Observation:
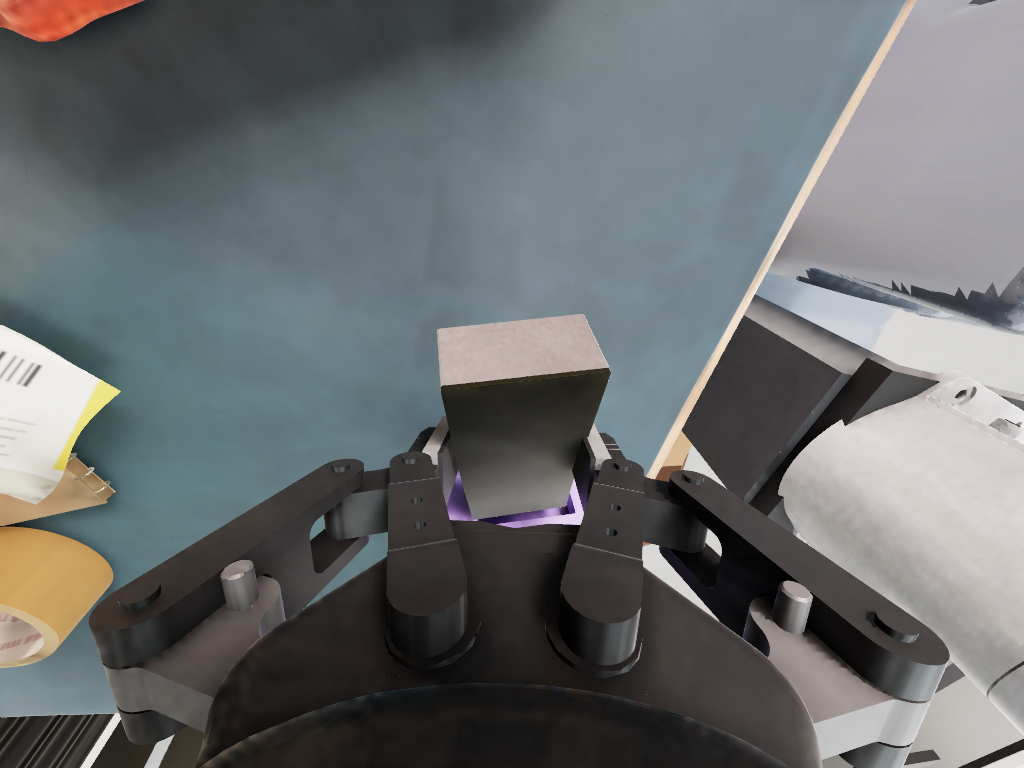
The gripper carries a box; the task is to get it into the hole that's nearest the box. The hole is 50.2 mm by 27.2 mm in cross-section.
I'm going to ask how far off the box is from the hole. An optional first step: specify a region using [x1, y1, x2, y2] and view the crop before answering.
[370, 270, 650, 550]
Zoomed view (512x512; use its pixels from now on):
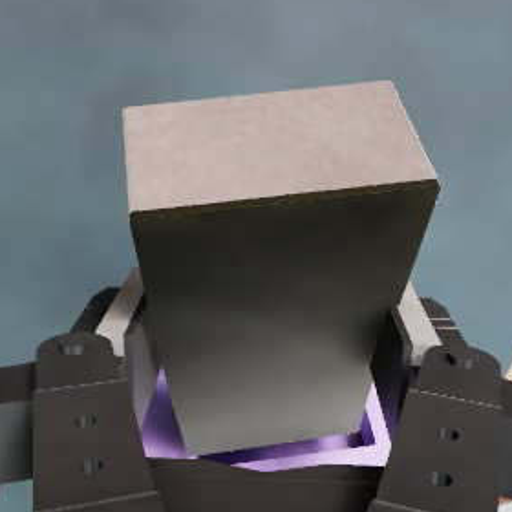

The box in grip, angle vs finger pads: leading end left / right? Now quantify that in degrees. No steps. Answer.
0°

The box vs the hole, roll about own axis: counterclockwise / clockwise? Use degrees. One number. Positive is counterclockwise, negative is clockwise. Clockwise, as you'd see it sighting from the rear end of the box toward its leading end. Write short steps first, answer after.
Across its leading end, its midline runs from (184, 413) to (348, 390)
Matched to the hole, that would run from (184, 412) to (348, 391)
So it's rolled about 1° counterclockwise
So: 1

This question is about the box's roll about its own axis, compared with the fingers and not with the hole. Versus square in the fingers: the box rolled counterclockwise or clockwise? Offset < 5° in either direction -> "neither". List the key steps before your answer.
Across its leading end, its midline runs from (184, 413) to (348, 390)
Square in the fingers, that would run from (184, 399) to (350, 404)
So it's rolled about 10° counterclockwise
So: Counterclockwise

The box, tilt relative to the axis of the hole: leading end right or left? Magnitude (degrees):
Left, 1°

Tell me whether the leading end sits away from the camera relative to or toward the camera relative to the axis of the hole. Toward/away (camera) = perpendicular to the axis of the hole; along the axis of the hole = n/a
Away

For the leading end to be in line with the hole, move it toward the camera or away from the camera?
Toward

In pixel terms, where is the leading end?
(267, 401)

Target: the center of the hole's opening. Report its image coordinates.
(279, 409)

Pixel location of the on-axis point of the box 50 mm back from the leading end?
(269, 319)

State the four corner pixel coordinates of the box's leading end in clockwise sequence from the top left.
(181, 372), (339, 351), (358, 432), (188, 457)

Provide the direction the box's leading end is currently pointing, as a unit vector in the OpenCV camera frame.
[0.00, 0.60, 0.80]

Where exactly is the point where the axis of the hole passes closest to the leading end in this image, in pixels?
(279, 407)

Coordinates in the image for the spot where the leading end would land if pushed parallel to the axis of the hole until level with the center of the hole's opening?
(267, 403)

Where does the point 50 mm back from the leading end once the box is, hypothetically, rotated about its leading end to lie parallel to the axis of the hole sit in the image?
(266, 319)

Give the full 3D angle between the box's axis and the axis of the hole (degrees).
1°
